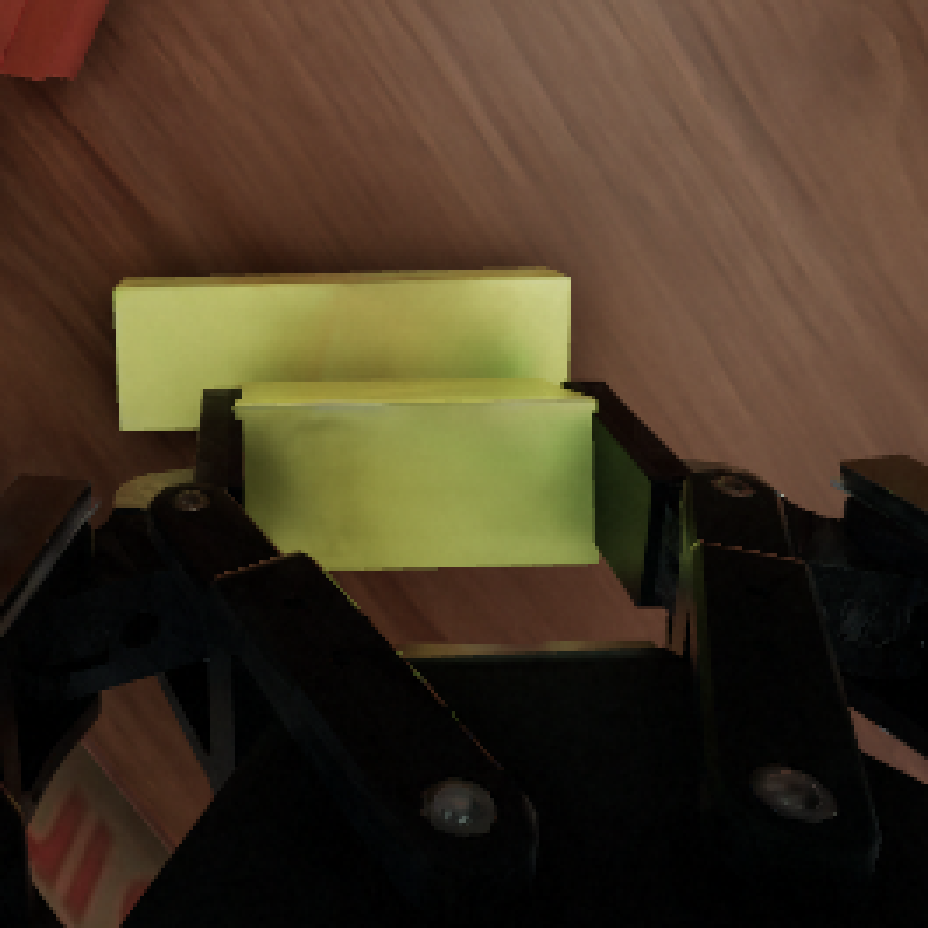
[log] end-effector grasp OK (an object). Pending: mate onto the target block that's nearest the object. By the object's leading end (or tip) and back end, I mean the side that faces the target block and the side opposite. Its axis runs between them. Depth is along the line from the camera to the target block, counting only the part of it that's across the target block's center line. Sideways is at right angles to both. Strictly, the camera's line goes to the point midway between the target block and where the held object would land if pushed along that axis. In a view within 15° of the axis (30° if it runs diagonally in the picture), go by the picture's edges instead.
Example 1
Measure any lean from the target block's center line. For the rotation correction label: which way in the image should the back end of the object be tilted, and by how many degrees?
Left, 3°

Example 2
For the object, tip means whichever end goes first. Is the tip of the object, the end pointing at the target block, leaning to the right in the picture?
No

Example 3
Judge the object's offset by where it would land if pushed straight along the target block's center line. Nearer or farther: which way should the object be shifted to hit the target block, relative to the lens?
Nearer

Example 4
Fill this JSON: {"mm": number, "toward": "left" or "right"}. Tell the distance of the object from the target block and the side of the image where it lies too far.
{"mm": 1.1, "toward": "right"}

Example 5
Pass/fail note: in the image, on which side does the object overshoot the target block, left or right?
Right

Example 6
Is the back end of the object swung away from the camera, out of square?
No

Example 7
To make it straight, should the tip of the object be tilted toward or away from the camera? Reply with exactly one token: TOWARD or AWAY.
TOWARD
